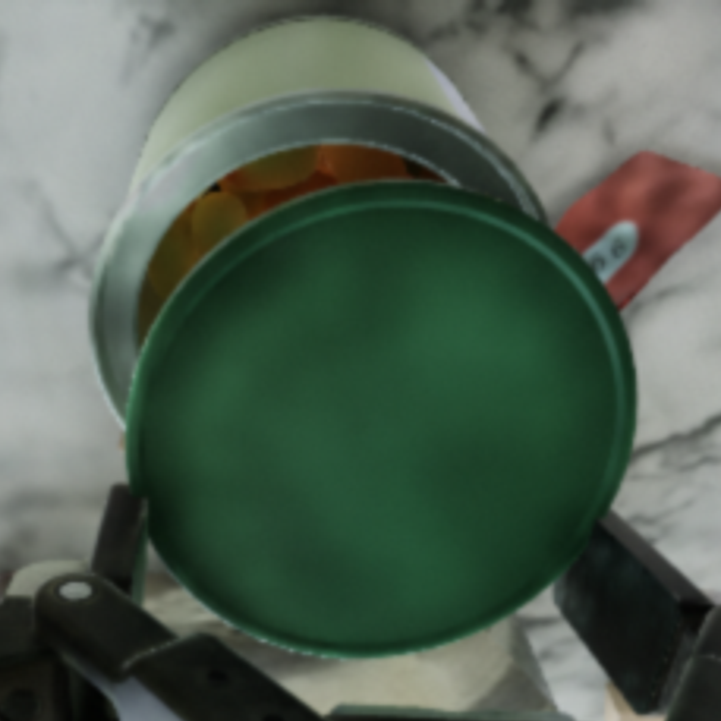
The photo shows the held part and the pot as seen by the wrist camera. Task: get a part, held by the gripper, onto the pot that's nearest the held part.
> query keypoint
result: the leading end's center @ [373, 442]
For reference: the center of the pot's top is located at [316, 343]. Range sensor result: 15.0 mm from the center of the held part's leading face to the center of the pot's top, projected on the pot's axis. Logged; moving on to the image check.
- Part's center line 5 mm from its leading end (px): [379, 453]
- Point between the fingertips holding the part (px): [345, 512]
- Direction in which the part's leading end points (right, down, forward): [-0.02, -0.46, 0.89]
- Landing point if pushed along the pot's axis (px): [365, 396]
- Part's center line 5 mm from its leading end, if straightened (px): [376, 458]

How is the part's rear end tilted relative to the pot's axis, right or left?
Right

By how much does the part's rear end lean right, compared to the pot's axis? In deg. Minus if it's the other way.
+7

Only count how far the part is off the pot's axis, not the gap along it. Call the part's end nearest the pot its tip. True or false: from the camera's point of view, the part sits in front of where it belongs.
False

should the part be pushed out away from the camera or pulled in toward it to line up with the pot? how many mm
pulled in toward the camera, 13.3 mm

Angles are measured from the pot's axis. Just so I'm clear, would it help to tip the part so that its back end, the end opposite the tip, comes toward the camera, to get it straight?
No

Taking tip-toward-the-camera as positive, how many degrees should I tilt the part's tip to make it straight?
13 degrees
